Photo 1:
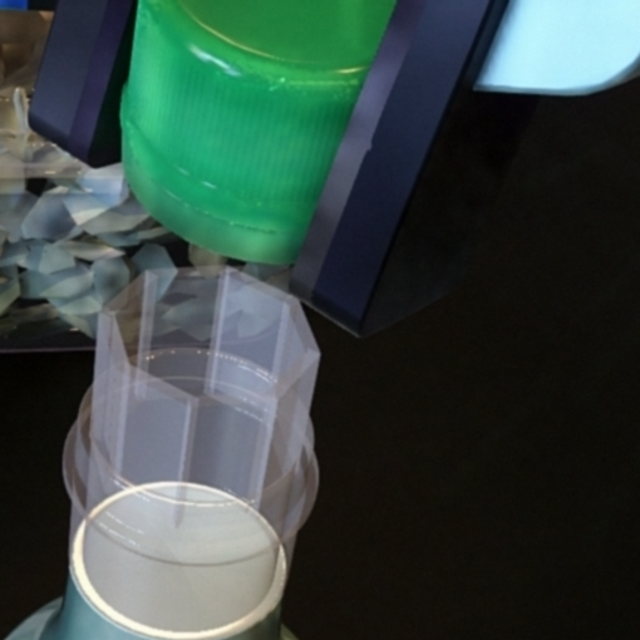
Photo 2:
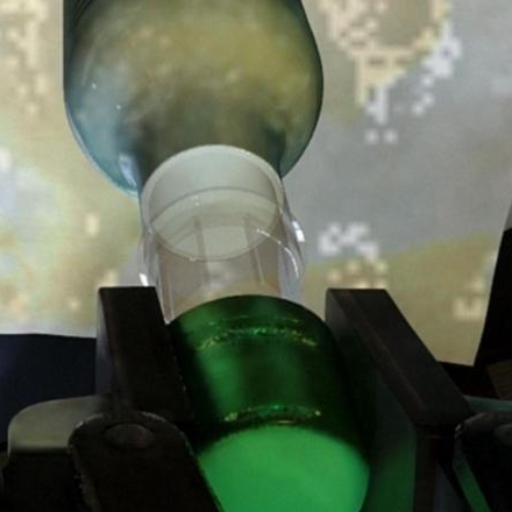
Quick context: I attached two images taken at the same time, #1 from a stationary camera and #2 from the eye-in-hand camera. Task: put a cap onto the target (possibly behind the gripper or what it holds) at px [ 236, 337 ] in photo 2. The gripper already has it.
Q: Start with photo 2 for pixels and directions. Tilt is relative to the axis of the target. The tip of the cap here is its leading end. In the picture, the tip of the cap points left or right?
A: left

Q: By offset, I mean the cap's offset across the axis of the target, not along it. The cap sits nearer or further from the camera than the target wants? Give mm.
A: Nearer, 7.6 mm.

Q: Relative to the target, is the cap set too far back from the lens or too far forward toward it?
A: Too far forward toward the lens, 7.6 mm.

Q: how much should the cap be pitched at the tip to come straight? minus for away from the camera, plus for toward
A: -4°

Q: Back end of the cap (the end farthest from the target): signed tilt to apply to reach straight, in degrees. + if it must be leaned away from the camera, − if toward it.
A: -4°
